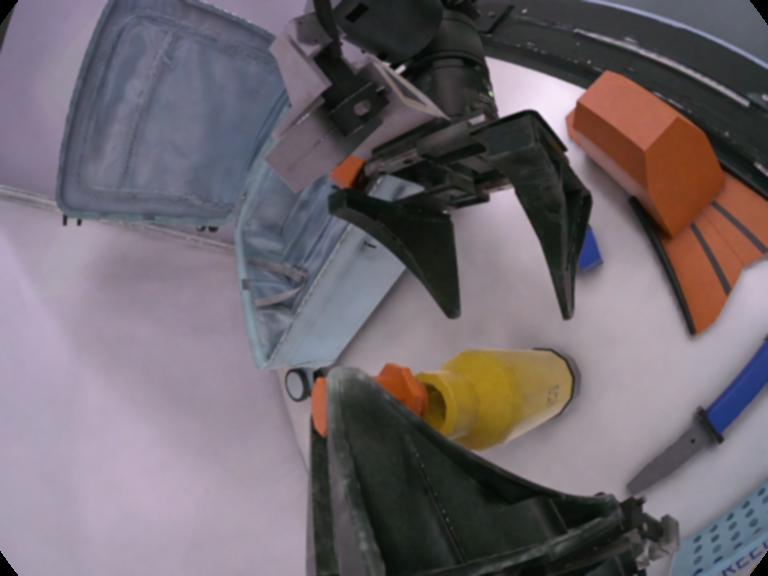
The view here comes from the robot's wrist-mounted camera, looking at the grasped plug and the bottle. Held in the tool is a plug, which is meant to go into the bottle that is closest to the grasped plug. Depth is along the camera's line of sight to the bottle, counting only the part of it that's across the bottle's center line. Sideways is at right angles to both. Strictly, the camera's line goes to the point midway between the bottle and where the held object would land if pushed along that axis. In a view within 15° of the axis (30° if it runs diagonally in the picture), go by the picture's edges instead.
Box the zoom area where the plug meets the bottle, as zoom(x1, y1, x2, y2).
zoom(280, 310, 480, 510)
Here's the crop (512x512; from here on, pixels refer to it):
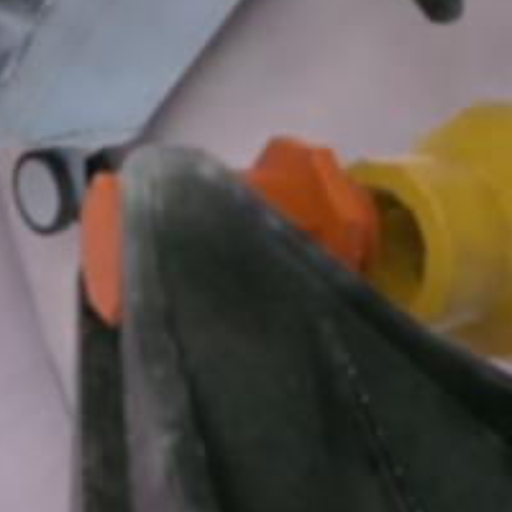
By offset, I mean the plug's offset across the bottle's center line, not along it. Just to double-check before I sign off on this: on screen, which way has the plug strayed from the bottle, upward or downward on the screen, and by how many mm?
Upward, 5 mm
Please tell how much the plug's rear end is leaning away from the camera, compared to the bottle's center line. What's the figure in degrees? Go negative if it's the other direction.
14
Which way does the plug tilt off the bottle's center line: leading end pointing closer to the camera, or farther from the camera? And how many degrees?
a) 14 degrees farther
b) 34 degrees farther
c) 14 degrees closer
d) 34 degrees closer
c
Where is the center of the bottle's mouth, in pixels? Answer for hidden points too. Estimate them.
(369, 255)
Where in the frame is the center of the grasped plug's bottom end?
(346, 229)
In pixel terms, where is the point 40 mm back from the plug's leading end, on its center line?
(127, 248)
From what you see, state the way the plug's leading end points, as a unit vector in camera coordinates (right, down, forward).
[0.87, 0.09, 0.48]
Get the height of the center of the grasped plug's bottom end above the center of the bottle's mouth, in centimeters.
0.5 cm
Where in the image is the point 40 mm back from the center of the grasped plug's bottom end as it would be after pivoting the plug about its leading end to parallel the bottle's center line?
(157, 247)
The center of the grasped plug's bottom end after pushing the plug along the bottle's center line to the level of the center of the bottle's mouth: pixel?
(365, 227)
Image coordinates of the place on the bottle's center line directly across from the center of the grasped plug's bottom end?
(350, 258)
